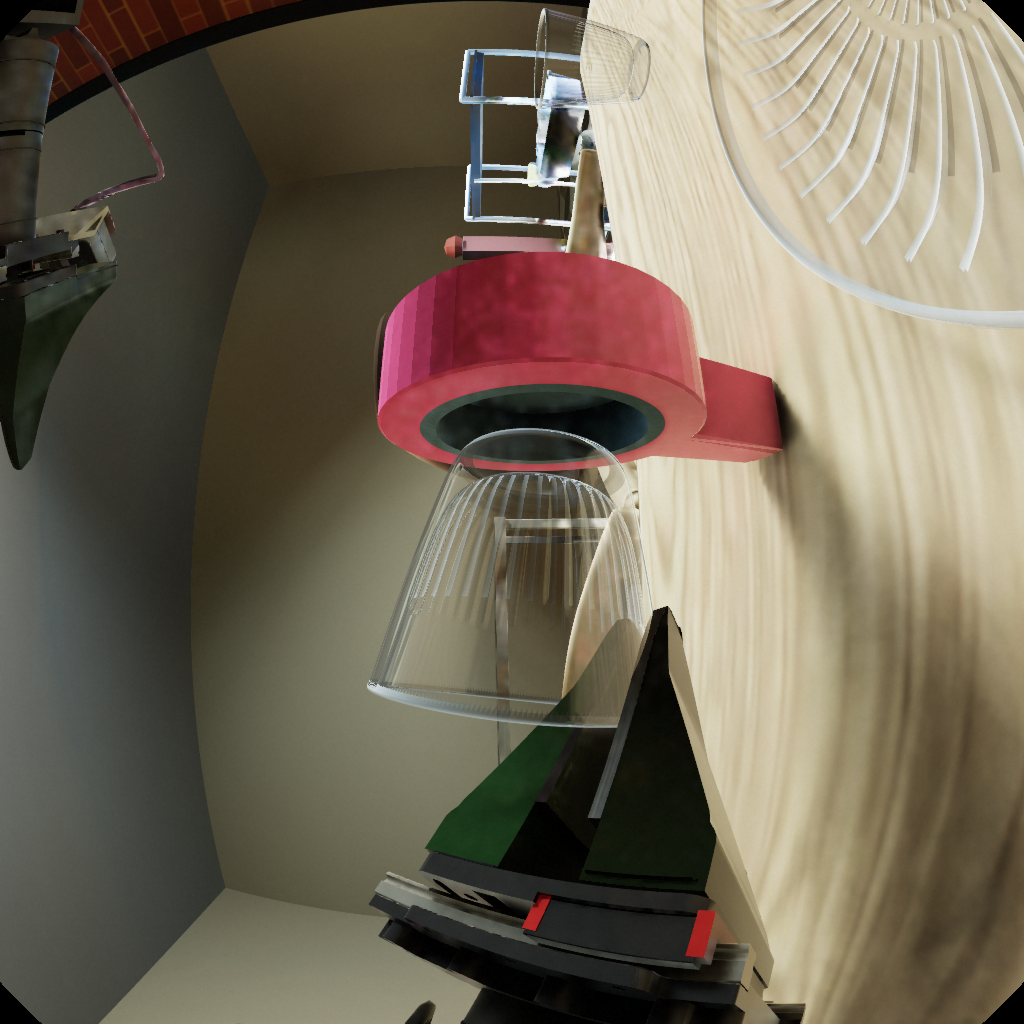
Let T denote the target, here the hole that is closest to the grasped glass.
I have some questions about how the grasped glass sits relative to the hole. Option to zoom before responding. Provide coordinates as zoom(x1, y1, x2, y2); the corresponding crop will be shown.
zoom(300, 210, 750, 660)
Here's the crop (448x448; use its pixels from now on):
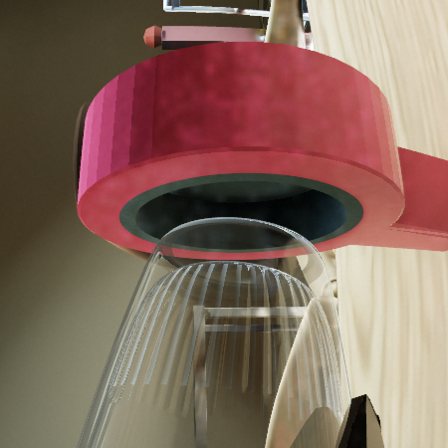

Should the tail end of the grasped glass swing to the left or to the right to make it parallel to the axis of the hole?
right

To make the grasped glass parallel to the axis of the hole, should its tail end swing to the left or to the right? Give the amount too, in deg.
right, 6 deg

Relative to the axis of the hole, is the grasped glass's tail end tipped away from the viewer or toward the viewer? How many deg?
toward, 11 deg

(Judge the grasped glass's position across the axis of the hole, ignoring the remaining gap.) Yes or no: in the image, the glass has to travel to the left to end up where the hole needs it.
No

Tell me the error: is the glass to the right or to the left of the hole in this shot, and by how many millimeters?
To the left, 1 millimeter

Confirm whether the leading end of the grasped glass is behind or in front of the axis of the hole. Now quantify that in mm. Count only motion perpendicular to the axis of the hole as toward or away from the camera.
behind, 13 mm

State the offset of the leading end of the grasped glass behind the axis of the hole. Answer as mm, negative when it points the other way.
13
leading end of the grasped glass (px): (239, 256)
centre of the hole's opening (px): (241, 222)
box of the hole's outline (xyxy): [135, 181, 347, 249]
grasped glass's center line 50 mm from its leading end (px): (225, 404)
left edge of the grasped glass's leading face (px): (159, 250)
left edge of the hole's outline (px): (137, 225)
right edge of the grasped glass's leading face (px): (321, 262)
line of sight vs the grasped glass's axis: 65 deg
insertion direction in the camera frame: [-0.01, -0.99, 0.15]
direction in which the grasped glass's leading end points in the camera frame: [0.11, -0.94, 0.33]
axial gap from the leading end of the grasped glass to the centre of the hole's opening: 8 mm
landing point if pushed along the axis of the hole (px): (239, 234)
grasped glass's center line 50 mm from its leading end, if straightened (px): (242, 406)
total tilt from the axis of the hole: 12 deg
